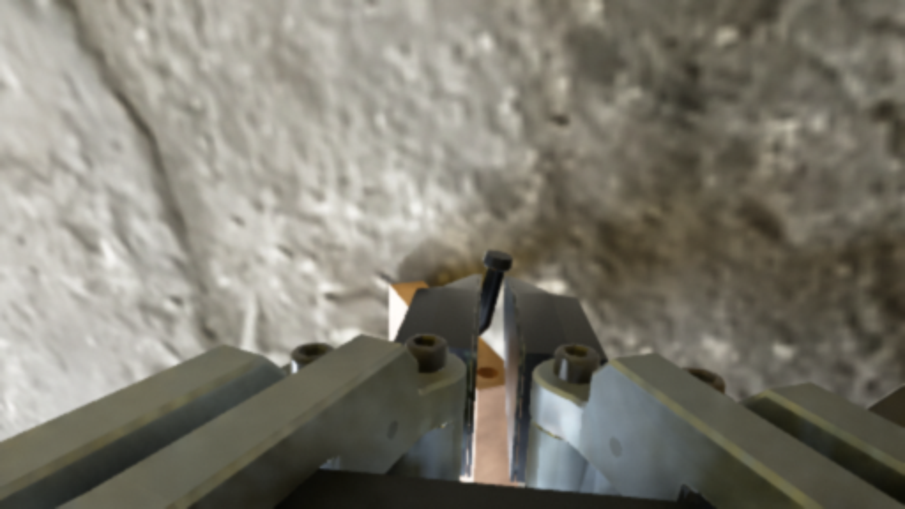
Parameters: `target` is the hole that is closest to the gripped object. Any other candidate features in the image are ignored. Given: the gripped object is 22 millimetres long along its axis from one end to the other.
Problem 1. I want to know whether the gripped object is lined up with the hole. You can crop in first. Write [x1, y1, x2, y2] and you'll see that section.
[370, 230, 560, 420]
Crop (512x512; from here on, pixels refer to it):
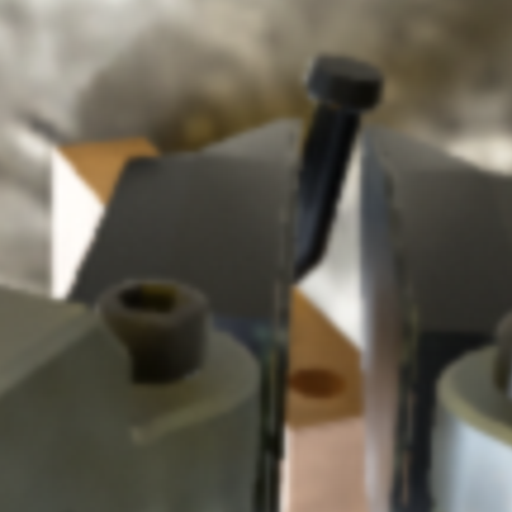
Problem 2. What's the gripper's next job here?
Swing the gripped object's rear end 11° left, pivoting on its leading end. Move the gripped object 2.6 mm right and 10.2 mm towards the camera. Then slide it straight in.
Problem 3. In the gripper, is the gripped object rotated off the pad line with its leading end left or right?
left
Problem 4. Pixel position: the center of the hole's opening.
[317, 383]
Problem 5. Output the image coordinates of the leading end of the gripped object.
[293, 282]
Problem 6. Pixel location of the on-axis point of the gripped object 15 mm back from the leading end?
[330, 138]
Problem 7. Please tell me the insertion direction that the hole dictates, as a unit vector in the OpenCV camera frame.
[-0.03, 0.96, 0.28]
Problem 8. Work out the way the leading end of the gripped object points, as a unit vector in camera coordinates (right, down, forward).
[-0.21, 0.93, 0.30]
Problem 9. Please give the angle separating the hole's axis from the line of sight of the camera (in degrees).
61
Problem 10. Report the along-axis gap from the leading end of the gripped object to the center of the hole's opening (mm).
4.9
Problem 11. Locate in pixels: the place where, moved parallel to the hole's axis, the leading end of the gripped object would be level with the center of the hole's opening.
[291, 328]
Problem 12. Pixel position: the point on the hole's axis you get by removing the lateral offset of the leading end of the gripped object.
[319, 333]
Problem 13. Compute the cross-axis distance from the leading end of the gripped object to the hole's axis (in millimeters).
10.5
